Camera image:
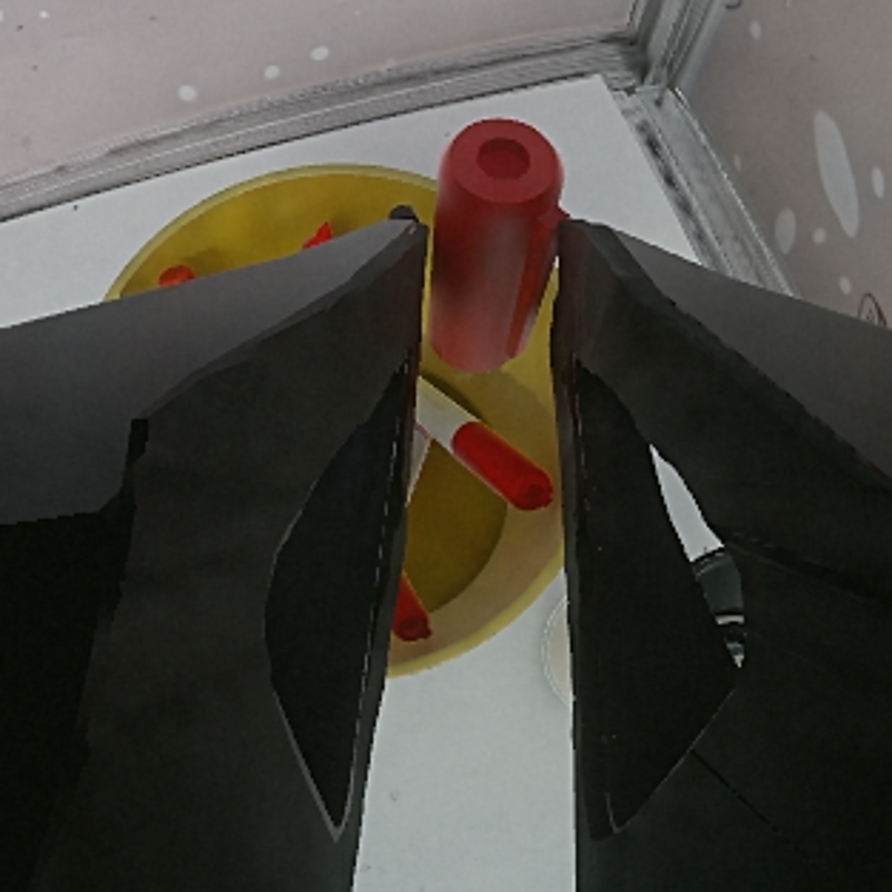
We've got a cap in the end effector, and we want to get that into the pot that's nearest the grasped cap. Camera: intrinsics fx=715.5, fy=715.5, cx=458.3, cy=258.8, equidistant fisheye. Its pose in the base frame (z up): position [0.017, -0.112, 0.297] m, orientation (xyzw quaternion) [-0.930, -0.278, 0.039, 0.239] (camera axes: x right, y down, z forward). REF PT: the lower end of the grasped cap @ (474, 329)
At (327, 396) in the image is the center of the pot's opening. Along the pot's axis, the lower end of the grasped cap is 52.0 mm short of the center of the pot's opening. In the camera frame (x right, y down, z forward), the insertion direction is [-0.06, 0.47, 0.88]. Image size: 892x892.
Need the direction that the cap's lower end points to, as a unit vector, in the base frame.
[0.03, -0.04, -1.00]
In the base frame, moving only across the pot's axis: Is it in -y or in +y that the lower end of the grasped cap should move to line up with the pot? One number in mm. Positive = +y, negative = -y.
-10
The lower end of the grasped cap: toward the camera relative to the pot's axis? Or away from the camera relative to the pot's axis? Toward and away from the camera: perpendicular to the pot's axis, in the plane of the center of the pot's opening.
toward
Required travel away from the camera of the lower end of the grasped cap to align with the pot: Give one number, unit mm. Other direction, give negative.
9
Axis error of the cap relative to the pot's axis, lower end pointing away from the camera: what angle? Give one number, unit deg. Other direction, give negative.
-2.7
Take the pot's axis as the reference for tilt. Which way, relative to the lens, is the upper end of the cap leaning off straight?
Away from the lens
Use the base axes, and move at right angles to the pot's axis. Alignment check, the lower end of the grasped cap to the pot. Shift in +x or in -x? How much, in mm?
25 mm -x
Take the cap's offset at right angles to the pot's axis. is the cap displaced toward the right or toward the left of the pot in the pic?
toward the right
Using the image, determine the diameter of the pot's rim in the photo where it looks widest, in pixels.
520
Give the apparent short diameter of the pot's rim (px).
497
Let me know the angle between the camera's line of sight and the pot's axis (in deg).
18.0
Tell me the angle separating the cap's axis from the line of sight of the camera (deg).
25.3
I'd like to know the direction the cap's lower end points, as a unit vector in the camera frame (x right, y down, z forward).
[-0.05, 0.51, 0.86]
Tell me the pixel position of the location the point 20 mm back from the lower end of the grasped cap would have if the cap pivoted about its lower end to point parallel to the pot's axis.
(488, 263)
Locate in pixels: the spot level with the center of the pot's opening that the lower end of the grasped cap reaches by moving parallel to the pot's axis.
(454, 423)
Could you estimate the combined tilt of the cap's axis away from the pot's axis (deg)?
2.7
